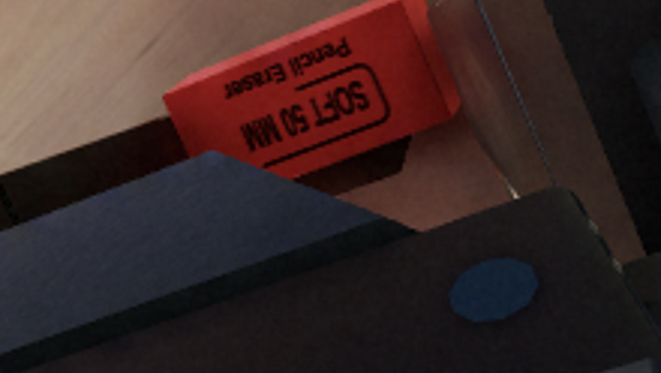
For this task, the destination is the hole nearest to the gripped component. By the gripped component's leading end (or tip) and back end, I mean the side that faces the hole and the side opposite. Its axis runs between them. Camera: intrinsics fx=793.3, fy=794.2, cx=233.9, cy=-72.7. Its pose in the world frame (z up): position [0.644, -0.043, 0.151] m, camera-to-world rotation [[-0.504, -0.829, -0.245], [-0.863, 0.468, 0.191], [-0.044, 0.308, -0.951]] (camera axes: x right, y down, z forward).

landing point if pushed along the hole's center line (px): x=345, y=164
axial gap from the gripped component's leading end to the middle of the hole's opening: 2.4 mm
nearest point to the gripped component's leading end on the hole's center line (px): x=276, y=183
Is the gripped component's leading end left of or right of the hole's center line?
right
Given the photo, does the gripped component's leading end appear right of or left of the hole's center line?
right
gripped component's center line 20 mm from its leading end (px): x=289, y=39
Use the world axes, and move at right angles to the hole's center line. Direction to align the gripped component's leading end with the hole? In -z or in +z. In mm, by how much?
+z, 2.0 mm
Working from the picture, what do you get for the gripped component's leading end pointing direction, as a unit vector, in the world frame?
[-0.98, 0.08, 0.20]
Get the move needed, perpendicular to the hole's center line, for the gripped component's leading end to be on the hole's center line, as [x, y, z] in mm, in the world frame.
[1.0, 11.1, 2.0]
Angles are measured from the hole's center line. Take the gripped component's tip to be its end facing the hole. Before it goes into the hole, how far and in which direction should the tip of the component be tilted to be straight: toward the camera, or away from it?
11.2° away from the camera
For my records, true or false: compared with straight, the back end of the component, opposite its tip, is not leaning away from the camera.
False
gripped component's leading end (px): x=339, y=152
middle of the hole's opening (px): x=282, y=195
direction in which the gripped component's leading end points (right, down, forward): [0.41, 0.91, 0.07]
